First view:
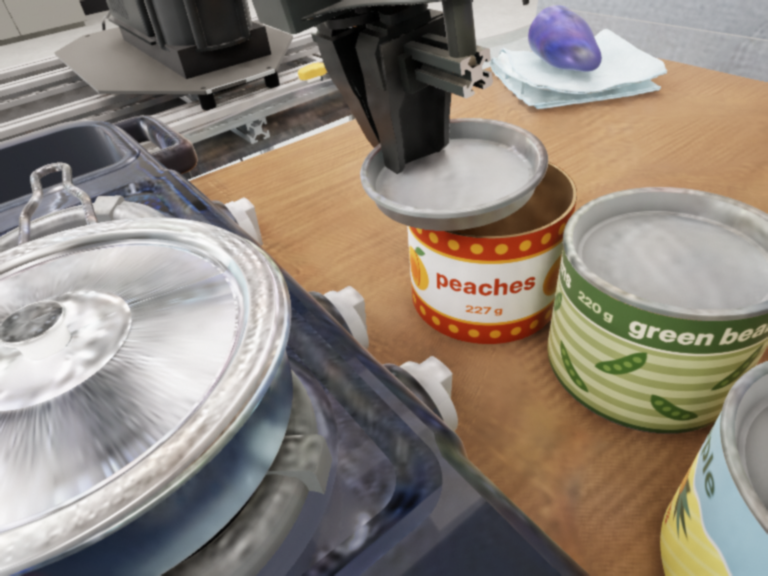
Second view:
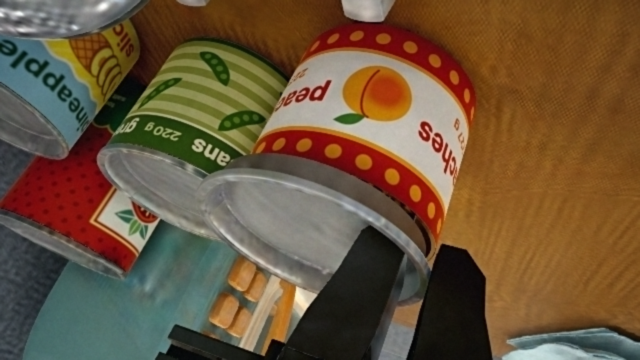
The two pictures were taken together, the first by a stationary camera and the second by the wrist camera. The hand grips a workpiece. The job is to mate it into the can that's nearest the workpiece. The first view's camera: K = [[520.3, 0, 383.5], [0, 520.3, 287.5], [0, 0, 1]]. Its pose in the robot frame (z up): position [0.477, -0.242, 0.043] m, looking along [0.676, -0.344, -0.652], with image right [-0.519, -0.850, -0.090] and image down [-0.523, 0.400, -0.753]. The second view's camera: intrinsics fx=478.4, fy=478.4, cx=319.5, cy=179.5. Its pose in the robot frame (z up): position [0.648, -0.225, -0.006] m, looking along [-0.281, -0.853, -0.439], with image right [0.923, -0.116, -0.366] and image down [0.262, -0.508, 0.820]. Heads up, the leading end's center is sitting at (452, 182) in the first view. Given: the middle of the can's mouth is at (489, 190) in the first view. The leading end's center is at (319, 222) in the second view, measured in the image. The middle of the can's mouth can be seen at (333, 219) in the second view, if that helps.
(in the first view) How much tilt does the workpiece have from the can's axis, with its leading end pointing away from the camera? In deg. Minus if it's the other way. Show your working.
If it were straight, the workpiece would be seen about 60° from end-on
It's seen about 59° from end-on
Its back end leans 60 - 59 = 1° towards the camera, so its leading end points away from the camera
=> 1
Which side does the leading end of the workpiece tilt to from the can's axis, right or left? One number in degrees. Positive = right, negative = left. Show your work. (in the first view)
Leading end at (452, 182)
10 mm back along its center line: (451, 157)
If it were straight, that would be at (452, 157)
The difference has a component of 1.5 px left
At about 2.82 px/mm, that's 1.5 / 2.82 = 0.5 mm
Its back end leans asin(0.5 / 10) = 3° that way, so its leading end points right
=> 3
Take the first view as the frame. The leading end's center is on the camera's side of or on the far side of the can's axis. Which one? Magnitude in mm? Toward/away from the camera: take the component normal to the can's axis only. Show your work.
The first view: leading end at (452, 182), can at (489, 190)
The second view: leading end at (319, 222), can at (333, 219)
Let g be the gap along the axis, d the offset away from the first view's camera, and s the offset to the right in the first view
s ≈ -13.7 mm
In the first view it looks 2.7 mm out along the axis: 0.86 g + 0.51 d + 0.02 s = 2.7
In the second view it looks -3.2 mm across the axis (right is positive): 0.91 d - 0.42 s = -3.2
Solving: g = 9.3 mm, d = -9.8 mm
=> camera's side, 9.8 mm
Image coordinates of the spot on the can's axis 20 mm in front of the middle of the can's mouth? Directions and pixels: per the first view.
(491, 142)
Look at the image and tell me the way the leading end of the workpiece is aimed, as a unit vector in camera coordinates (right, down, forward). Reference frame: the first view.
[0.15, 0.73, 0.66]
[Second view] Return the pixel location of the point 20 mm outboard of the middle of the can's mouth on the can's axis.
(309, 276)
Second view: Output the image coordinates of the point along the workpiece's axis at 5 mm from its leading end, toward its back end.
(313, 237)
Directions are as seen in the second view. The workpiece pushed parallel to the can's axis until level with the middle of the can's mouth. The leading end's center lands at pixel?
(331, 194)
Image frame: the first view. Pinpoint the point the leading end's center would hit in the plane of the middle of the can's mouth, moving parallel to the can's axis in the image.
(453, 203)
